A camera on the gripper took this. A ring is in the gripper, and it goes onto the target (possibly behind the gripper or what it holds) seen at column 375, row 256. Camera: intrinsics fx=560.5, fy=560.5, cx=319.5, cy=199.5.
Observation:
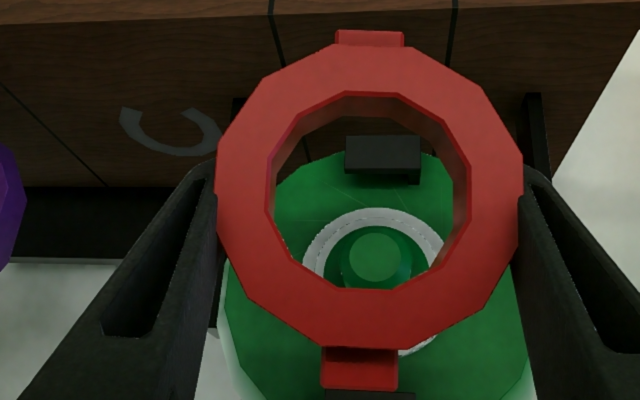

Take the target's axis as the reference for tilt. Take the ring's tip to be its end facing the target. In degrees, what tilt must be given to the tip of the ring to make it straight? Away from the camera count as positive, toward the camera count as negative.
-13.8°

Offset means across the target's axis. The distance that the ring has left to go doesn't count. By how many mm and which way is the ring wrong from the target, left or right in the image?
2 mm left

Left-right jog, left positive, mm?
-2 mm

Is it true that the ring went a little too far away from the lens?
Yes

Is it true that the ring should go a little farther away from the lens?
No

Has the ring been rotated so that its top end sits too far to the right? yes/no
yes
